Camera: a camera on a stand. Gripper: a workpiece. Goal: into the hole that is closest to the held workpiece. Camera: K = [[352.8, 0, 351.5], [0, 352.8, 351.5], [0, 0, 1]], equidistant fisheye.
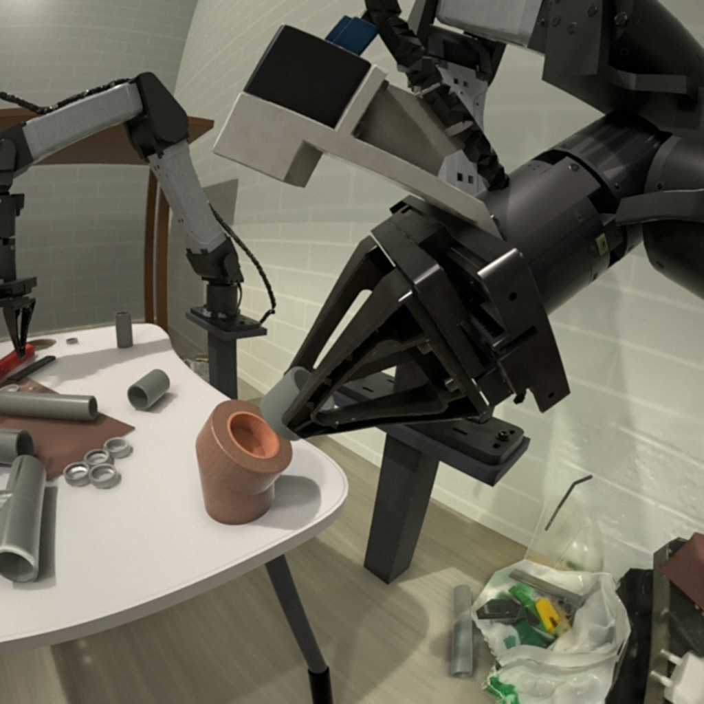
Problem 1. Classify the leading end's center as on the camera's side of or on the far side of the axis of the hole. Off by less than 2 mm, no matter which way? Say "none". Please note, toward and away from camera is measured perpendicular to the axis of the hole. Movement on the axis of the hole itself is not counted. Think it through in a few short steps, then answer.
Leading end at (282, 417), hole at (253, 434)
Gap along the axis ≈ 32.3 mm
Pushed straight in, it lands at (249, 457)
Its miss has a component of 20.9 px towards the camera
Scale that way ≈ 1.21 px/mm
Offset = 20.9 / 1.21 = 17.3 mm
Answer: camera's side
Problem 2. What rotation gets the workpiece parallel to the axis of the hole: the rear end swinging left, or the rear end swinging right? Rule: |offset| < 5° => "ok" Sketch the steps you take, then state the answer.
Leading end at (282, 417)
10 mm back along its center line: (295, 405)
If it were straight, that would be at (293, 403)
The difference has a component of 2.6 px right
At about 2.23 px/mm, that's 2.6 / 2.23 = 1.2 mm
Its rear end leans asin(1.2 / 10) = 7° that way, so its leading end points left
Answer: left
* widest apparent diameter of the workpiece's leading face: 56 px
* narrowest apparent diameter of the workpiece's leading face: 30 px
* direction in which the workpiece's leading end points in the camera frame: [-0.70, 0.65, 0.30]
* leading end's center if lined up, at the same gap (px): (284, 395)
